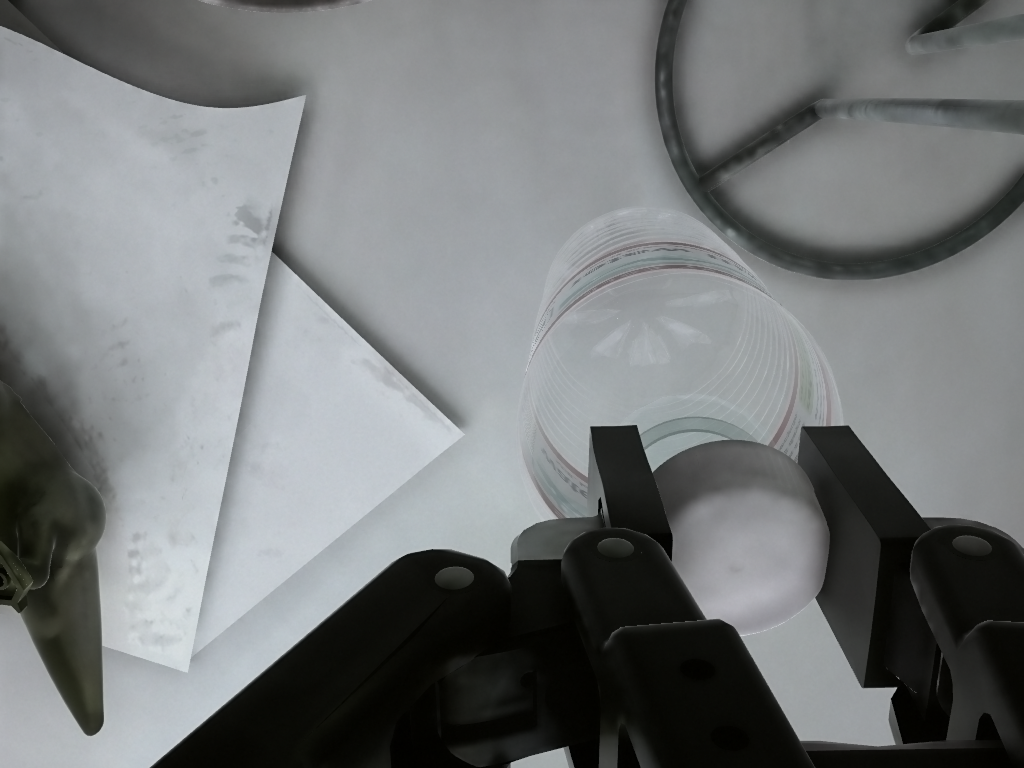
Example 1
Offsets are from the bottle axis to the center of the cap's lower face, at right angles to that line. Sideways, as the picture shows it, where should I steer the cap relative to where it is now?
Further left
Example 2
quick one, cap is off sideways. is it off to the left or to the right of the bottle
to the right
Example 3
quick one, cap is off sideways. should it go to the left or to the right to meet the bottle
to the left
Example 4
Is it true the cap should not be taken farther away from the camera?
No
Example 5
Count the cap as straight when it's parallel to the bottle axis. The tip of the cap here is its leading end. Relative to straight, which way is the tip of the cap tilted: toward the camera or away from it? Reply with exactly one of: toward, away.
toward
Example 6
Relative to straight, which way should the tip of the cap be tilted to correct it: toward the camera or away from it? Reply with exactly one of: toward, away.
away
